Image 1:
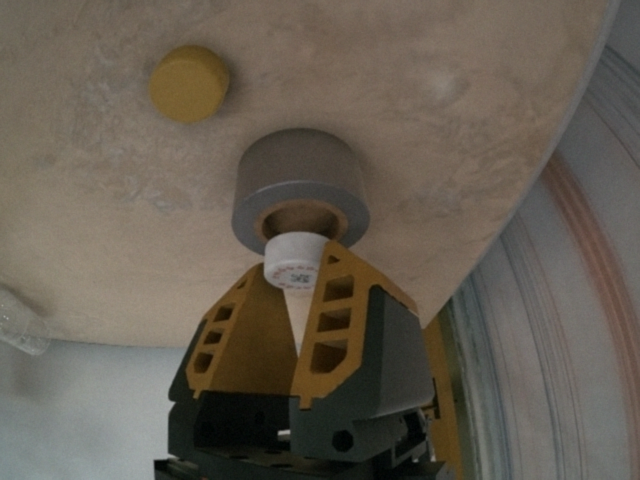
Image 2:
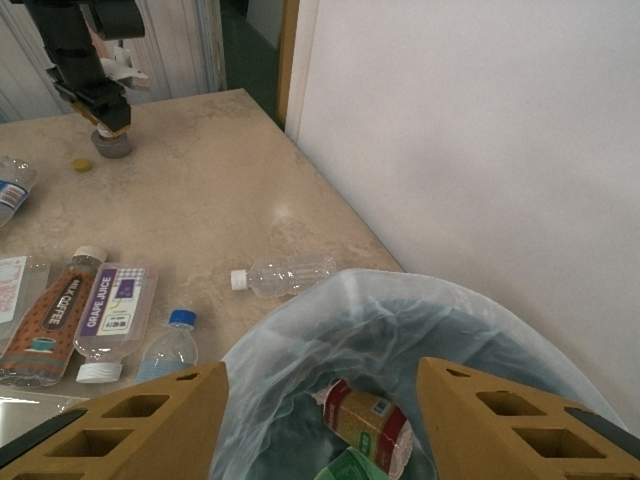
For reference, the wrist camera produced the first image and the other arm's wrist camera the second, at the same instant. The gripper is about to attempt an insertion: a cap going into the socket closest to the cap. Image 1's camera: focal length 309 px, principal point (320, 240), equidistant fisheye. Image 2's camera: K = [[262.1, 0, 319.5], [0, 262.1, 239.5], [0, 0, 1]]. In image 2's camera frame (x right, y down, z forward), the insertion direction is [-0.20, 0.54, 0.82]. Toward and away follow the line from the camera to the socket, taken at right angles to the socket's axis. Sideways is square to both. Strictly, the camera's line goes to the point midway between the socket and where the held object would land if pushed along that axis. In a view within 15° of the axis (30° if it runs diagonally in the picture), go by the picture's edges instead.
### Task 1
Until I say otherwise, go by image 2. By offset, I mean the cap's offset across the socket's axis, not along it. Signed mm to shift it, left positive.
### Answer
3.5 mm
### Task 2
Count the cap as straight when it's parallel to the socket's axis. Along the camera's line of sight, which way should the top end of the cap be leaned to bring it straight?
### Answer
Away from the camera
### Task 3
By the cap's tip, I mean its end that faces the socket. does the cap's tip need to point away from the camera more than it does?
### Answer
no
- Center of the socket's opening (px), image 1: (301, 229)
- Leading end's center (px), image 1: (301, 250)
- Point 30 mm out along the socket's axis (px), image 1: (304, 293)
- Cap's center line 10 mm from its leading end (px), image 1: (300, 272)
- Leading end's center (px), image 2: (109, 131)
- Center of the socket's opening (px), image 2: (109, 135)
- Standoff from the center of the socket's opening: 8.9 mm
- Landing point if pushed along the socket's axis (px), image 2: (111, 135)
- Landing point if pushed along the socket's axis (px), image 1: (300, 233)
